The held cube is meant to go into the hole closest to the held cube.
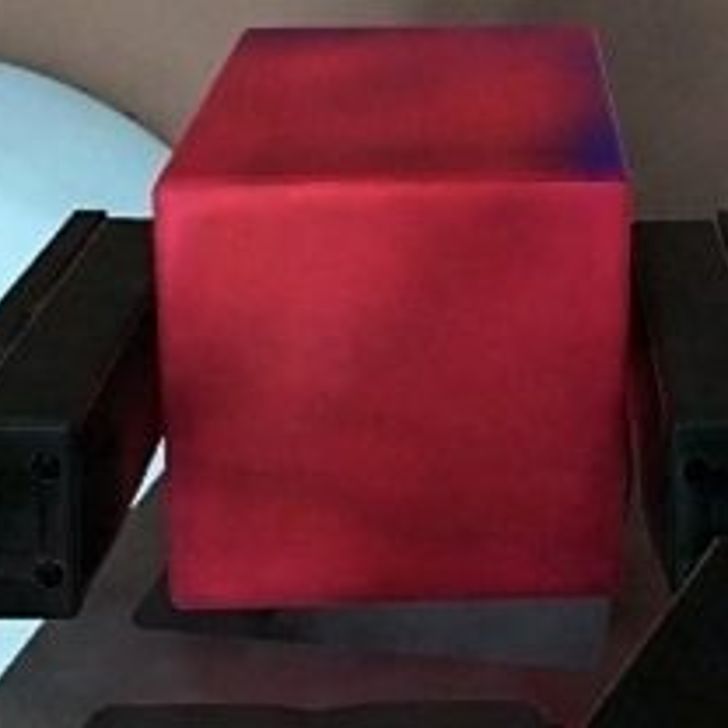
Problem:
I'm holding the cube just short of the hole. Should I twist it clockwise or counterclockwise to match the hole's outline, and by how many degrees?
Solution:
Clockwise, 12 degrees.
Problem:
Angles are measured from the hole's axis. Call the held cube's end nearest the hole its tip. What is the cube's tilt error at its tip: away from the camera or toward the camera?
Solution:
The tip is off by 4° away from the camera.
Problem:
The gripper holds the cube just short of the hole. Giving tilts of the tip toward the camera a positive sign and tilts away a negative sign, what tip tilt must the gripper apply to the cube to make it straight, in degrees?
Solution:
+4°
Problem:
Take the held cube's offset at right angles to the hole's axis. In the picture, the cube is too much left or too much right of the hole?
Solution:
Too much left
